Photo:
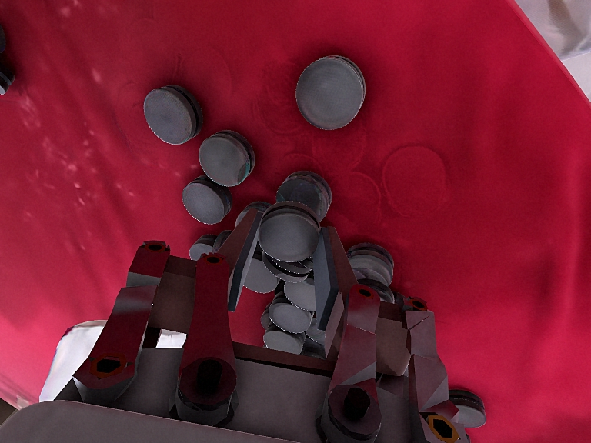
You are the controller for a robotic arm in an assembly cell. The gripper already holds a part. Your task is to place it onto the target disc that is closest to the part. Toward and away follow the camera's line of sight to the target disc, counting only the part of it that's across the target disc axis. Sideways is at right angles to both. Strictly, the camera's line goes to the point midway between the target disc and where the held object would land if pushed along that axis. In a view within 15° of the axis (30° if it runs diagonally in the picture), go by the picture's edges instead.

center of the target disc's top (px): (301, 203)
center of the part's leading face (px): (290, 225)
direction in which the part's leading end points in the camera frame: [0.10, -0.59, 0.80]
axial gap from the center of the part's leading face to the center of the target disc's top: 20.6 mm
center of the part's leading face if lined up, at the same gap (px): (290, 221)
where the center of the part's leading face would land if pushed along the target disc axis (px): (301, 207)
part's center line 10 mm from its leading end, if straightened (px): (284, 235)
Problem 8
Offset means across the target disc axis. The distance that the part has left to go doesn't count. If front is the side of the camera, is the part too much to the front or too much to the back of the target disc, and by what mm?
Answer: Too much to the back, 2.0 mm.
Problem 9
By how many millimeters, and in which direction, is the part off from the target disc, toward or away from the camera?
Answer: 2.0 mm away from the camera
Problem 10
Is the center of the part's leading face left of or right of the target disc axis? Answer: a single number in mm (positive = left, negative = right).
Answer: -1.1
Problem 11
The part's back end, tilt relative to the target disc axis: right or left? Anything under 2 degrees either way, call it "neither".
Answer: right
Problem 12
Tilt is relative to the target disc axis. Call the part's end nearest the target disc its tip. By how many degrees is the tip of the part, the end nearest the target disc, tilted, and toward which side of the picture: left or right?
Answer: 12° to the left
